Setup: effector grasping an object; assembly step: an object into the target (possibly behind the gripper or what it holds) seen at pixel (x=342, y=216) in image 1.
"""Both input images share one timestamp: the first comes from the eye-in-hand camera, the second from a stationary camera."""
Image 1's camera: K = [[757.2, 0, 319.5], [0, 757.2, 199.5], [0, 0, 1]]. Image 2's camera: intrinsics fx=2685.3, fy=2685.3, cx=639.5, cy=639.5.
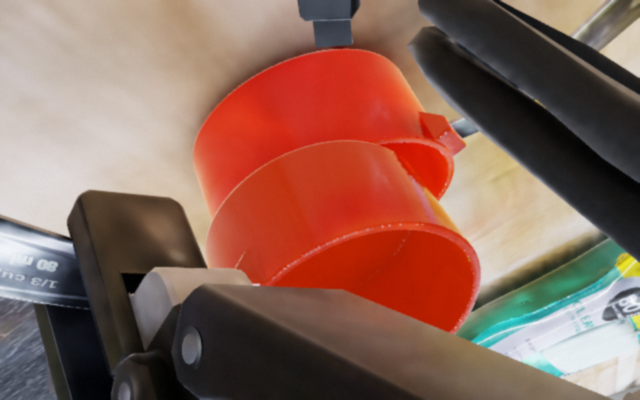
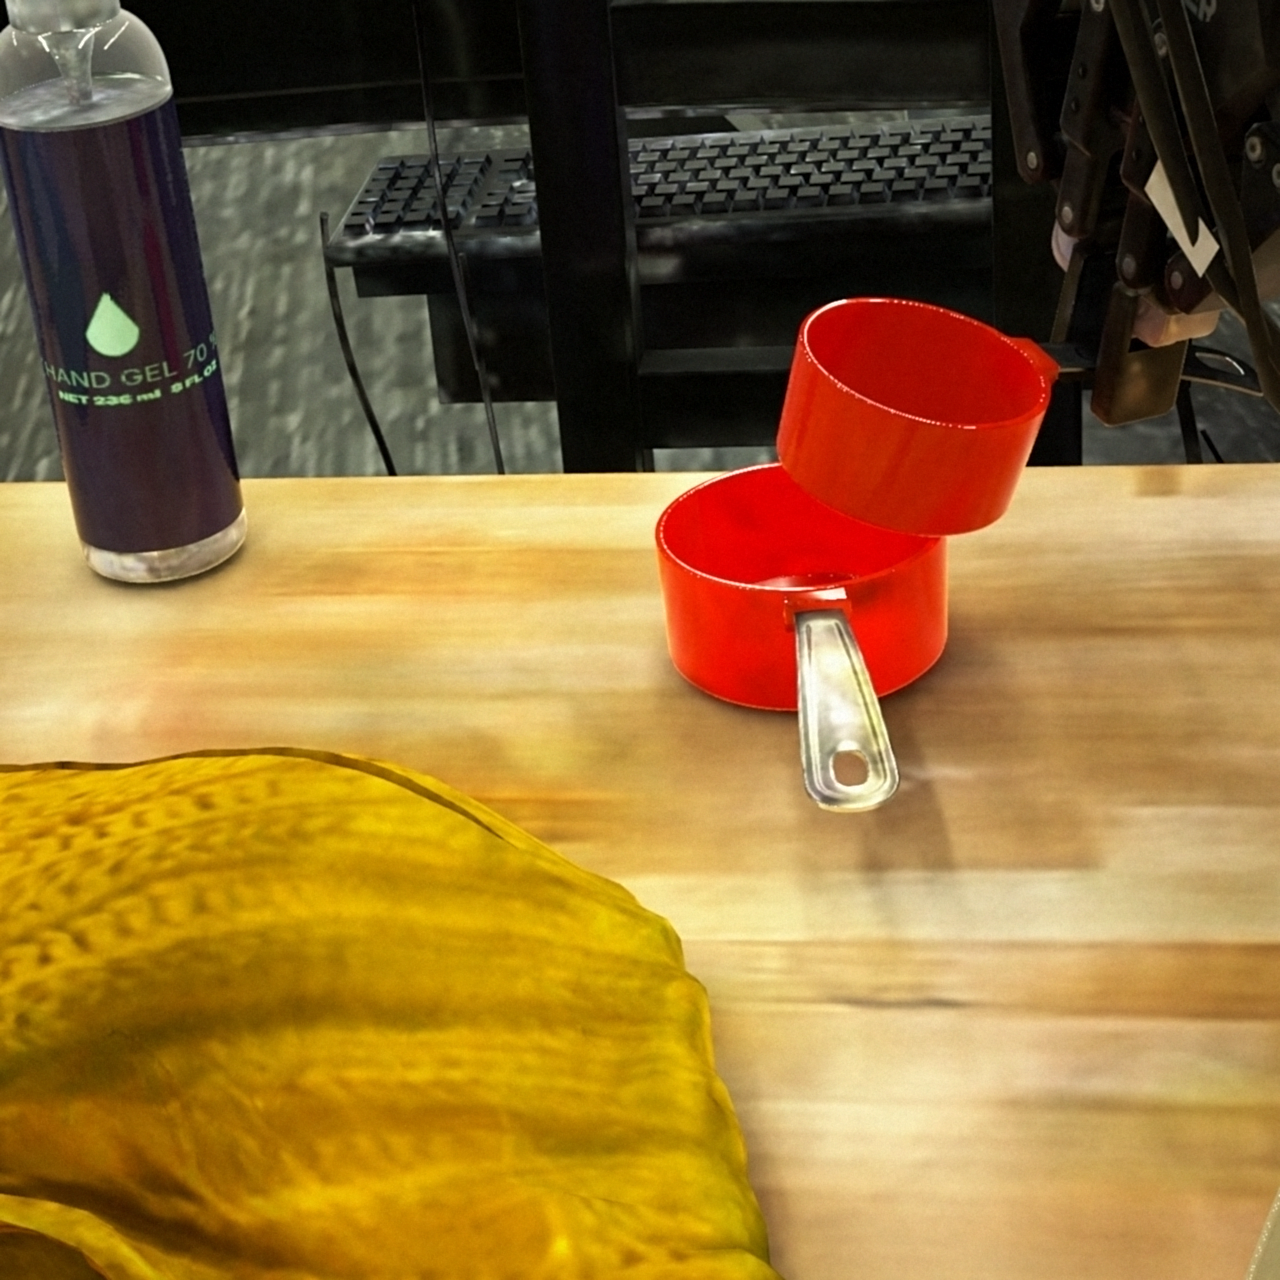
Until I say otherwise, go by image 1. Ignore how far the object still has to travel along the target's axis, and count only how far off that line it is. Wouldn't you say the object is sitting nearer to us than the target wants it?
Yes
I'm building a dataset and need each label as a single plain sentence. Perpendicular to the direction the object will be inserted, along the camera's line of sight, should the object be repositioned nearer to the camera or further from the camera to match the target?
It should be repositioned further from the camera.
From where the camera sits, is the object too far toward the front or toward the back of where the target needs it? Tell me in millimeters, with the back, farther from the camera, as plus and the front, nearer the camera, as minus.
-22.2 mm
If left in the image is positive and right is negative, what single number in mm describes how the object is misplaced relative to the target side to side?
+8.2 mm
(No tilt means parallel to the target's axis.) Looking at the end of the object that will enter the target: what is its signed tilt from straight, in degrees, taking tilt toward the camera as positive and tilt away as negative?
-17°
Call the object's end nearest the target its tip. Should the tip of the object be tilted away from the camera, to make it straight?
No
